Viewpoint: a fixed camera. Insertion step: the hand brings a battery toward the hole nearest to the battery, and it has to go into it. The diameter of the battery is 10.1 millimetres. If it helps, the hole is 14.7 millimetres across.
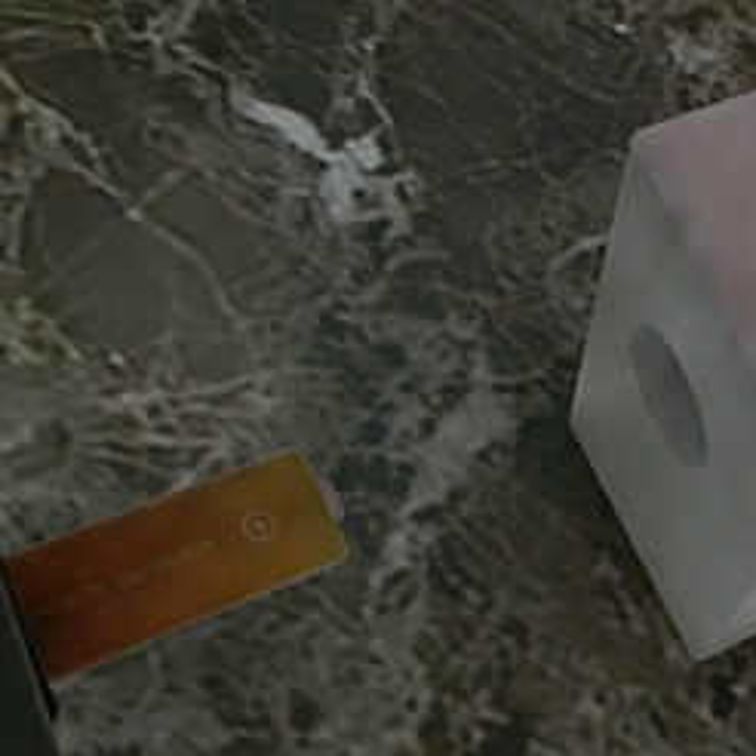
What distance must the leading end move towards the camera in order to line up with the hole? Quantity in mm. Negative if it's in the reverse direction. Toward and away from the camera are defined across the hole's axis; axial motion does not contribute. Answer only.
-1.0

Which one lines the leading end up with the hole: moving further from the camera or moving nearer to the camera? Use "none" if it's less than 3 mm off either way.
none

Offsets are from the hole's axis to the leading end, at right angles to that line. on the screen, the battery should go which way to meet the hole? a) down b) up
a
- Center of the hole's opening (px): [668, 396]
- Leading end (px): [337, 496]
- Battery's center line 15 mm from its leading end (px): [153, 570]
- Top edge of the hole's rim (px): [635, 319]
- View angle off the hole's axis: 73 degrees
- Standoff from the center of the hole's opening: 30.0 mm
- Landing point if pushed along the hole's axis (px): [658, 365]
